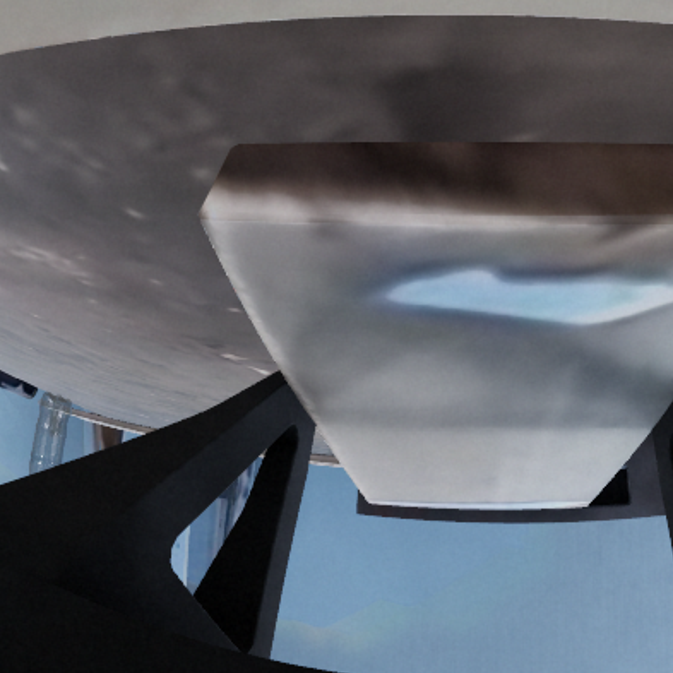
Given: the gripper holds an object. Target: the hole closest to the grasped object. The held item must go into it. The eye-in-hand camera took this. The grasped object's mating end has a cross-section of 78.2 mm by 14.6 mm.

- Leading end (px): (477, 490)
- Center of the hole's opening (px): (523, 490)
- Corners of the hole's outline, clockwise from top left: (423, 469), (629, 464), (631, 505), (422, 507)
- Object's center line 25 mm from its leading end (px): (477, 472)
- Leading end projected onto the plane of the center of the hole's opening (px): (485, 491)

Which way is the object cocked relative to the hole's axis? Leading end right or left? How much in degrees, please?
13.1° left

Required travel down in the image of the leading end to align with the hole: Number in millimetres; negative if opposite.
0

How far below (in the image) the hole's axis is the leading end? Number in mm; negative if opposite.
0

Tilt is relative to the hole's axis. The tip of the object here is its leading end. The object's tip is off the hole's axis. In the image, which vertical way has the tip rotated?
Down

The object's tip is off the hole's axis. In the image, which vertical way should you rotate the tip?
Up

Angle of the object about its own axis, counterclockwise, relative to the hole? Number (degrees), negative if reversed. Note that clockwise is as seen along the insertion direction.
1.4
